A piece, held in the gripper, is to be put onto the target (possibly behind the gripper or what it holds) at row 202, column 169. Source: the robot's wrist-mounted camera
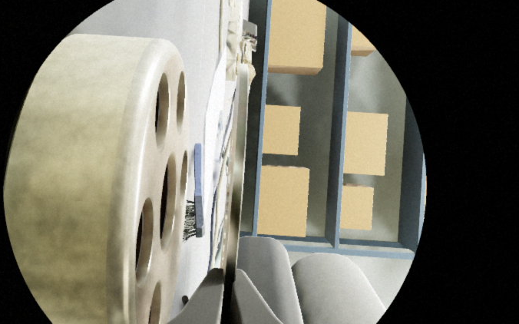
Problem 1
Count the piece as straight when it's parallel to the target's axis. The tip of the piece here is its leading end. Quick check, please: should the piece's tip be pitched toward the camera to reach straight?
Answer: No
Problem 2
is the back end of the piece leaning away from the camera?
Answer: yes
